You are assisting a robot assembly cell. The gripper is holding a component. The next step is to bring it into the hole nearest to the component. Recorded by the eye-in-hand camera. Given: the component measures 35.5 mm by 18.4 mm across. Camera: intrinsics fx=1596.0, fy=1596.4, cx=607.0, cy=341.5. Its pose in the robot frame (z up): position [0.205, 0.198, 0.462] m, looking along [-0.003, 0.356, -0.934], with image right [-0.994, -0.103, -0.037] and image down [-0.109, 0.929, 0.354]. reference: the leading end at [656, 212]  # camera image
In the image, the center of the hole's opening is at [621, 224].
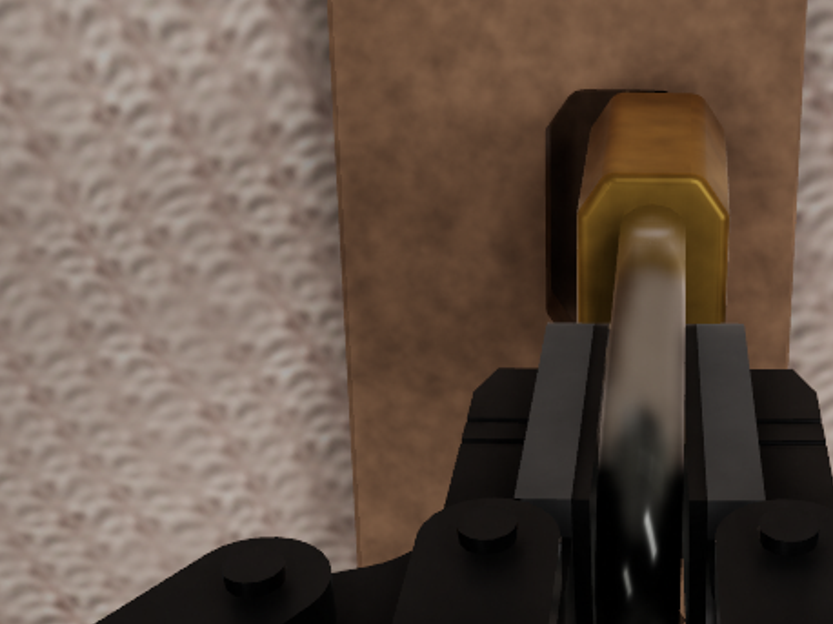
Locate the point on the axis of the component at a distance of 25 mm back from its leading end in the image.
[652, 288]
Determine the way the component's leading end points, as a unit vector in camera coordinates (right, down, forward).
[0.05, -0.46, 0.89]
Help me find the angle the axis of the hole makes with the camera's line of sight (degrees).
16.6 deg
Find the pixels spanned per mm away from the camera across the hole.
6.7
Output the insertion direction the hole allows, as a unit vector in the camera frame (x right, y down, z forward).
[0.04, -0.35, 0.93]
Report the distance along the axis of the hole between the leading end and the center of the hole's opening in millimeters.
3 mm
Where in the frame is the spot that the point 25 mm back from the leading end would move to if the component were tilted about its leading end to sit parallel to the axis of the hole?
[654, 267]
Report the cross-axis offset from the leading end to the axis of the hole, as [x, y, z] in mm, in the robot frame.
[4.7, 3.1, 0.0]
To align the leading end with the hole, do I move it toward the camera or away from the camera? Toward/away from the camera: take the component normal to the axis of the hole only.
away
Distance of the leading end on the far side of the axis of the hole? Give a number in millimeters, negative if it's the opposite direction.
-3
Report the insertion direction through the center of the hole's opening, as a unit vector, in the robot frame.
[0.00, 0.00, -1.00]
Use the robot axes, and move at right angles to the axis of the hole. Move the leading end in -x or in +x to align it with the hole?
+x
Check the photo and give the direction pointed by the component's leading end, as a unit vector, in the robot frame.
[0.00, -0.11, -0.99]
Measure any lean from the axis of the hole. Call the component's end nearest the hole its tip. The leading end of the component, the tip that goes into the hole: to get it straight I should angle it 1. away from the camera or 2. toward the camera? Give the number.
1
